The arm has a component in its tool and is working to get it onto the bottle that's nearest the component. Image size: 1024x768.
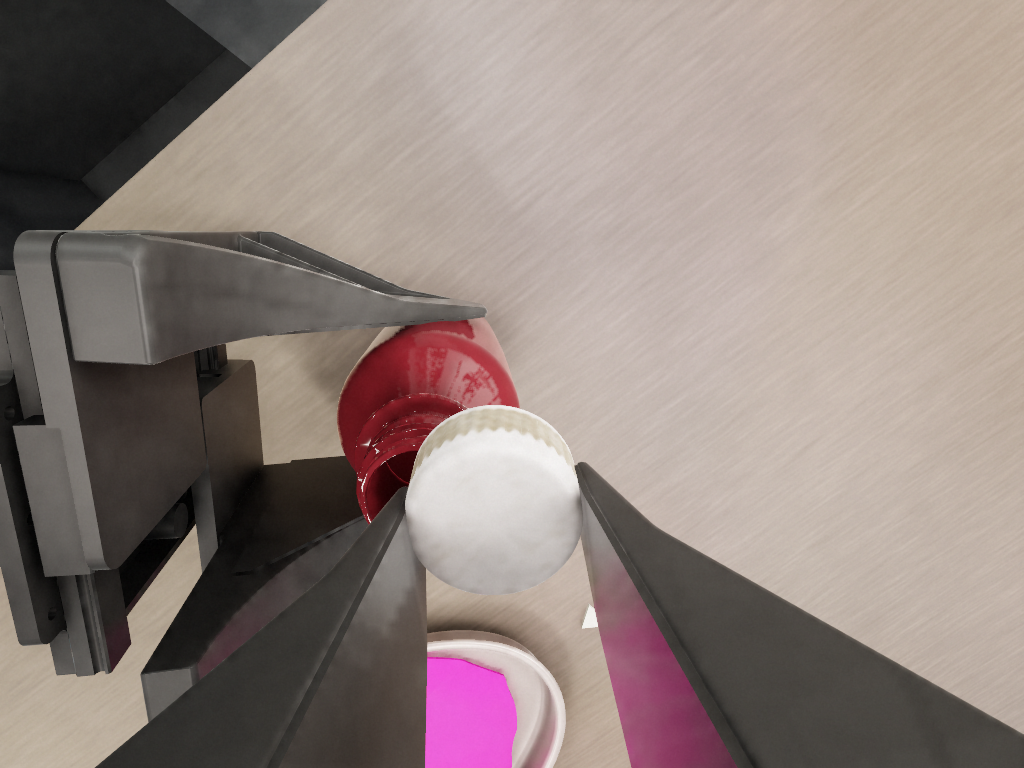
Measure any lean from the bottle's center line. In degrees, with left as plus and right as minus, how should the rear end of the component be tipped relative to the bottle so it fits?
-3°
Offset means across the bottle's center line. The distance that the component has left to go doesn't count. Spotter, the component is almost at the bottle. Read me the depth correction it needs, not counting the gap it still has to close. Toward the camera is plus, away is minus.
-10 mm
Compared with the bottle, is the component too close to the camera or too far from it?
Too close
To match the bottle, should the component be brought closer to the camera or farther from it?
Farther
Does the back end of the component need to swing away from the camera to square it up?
No
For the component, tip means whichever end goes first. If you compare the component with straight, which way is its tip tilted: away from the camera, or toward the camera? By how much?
Toward the camera, 4 degrees
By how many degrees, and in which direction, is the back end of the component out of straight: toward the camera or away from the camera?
4°, away from the camera
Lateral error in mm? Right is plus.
15 mm
